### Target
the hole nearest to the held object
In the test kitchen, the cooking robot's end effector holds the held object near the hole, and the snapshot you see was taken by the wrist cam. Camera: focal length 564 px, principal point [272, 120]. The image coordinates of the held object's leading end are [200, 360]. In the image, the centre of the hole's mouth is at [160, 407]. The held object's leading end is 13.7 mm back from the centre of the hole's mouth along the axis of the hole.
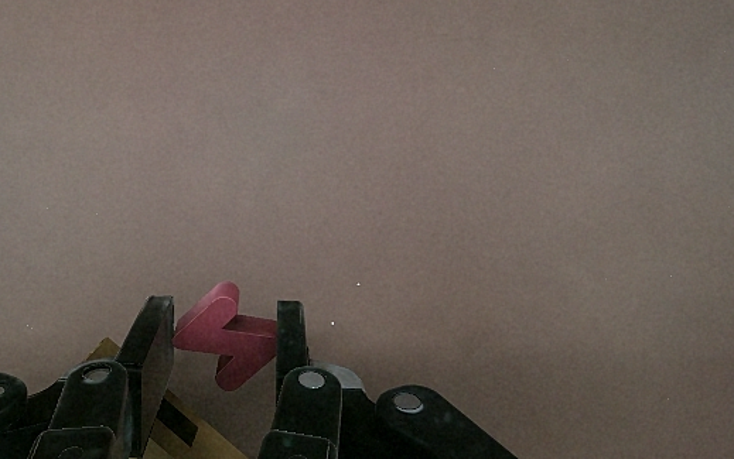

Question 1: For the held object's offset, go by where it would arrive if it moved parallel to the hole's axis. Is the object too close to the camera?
No.
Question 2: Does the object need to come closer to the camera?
Yes.
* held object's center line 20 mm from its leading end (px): [249, 316]
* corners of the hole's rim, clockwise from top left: [131, 369], [198, 427], [190, 447], [119, 385]
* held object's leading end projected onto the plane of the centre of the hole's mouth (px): [170, 395]
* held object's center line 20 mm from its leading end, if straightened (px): [244, 307]
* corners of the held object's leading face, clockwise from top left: [173, 326], [230, 374], [227, 394], [167, 344]
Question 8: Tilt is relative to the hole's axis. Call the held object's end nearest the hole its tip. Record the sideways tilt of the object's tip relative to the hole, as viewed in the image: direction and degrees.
Left, 7°
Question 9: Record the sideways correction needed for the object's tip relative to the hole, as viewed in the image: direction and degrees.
Right, 7°
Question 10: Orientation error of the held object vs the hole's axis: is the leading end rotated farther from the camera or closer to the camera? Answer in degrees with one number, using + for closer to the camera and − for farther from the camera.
-5
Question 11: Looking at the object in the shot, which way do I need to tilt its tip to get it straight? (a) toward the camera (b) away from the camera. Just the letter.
a
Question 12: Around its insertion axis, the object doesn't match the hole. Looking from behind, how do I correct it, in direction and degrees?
Clockwise by 12°
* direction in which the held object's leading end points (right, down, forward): [-0.70, 0.69, 0.18]
